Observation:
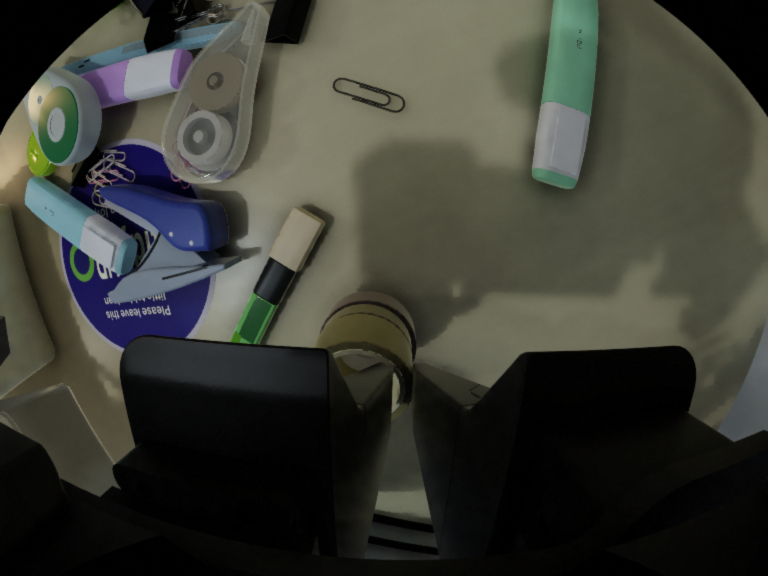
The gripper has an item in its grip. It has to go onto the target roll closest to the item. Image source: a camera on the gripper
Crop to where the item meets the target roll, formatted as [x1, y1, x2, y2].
[250, 230, 490, 470]
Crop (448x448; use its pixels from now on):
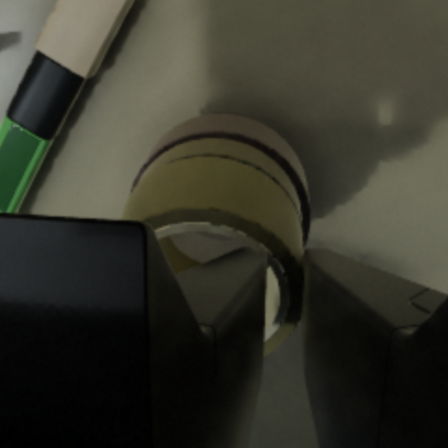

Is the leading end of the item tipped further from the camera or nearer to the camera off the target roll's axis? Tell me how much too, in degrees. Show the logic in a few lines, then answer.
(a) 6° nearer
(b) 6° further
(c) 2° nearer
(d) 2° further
If it were straight, the item would be seen about 27° from end-on
It's seen about 33° from end-on
Its tail end leans 33 - 27 = 6° further from the camera, so its leading end points nearer to the camera
So: a

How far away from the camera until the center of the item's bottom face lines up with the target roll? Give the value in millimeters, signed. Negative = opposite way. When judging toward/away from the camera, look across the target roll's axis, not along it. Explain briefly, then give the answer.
Leading end at (210, 237), target roll at (211, 241)
Gap along the axis ≈ 14.5 mm
Pushed straight on, it lands at (216, 206)
Its miss has a component of 35.5 px nearer to the camera
Scale that way ≈ 4.42 px/mm
Offset = 35.5 / 4.42 = 8.0 mm
So: 8.0

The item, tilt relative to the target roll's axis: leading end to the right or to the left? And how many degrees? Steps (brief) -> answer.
Leading end at (210, 237)
10 mm back along its center line: (205, 269)
If it were straight, that would be at (205, 263)
The difference has a component of 1.3 px to the right
At about 5.95 px/mm, that's 1.3 / 5.95 = 0.2 mm
Its tail end leans asin(0.2 / 10) = 1° that way, so its leading end points to the left
So: 1° left

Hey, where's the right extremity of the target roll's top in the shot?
(302, 257)

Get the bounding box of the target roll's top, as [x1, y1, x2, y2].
[122, 154, 303, 318]

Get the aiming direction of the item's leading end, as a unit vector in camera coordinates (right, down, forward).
[0.03, -0.37, 0.93]

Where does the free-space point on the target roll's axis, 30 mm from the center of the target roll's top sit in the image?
(196, 320)

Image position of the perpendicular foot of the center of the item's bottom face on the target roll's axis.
(205, 275)

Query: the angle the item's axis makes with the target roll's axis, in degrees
7
